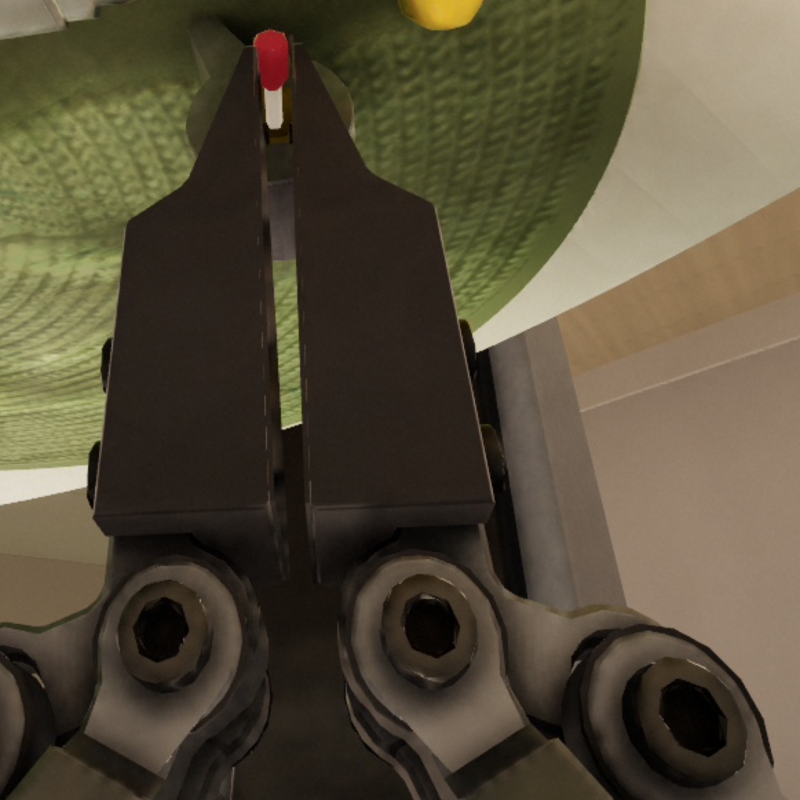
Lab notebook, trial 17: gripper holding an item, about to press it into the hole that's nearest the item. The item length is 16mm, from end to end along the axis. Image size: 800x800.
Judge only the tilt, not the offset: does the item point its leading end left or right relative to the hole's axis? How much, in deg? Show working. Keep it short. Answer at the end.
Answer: Leading end at [274, 125]
10 mm back along its center line: [271, 72]
If it were straight, that would be at [266, 75]
The difference has a component of 6.0 px right
At about 7.74 px/mm, that's 6.0 / 7.74 = 0.8 mm
Its rear end leans asin(0.8 / 10) = 5° that way, so its leading end points left
Answer: Left, 5 degrees
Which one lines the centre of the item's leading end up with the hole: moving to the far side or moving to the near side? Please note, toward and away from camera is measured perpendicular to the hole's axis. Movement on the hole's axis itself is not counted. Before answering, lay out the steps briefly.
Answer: Leading end at [274, 125], hole at [268, 113]
Gap along the axis ≈ 1.4 mm
Pushed straight in, it lands at [275, 131]
Its miss has a component of 18.7 px to the near side
Scale that way ≈ 5.37 px/mm
Offset = 18.7 / 5.37 = 3.5 mm
Answer: Far side
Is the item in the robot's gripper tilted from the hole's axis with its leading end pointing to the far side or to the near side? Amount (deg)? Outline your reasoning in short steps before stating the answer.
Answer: If it were straight, the item would be seen about 40° from end-on
It's seen about 43° from end-on
Its rear end leans 43 - 40 = 3° to the far side, so its leading end points to the near side
Answer: Near side, 3 degrees
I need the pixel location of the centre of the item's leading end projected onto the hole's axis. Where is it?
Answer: [267, 107]
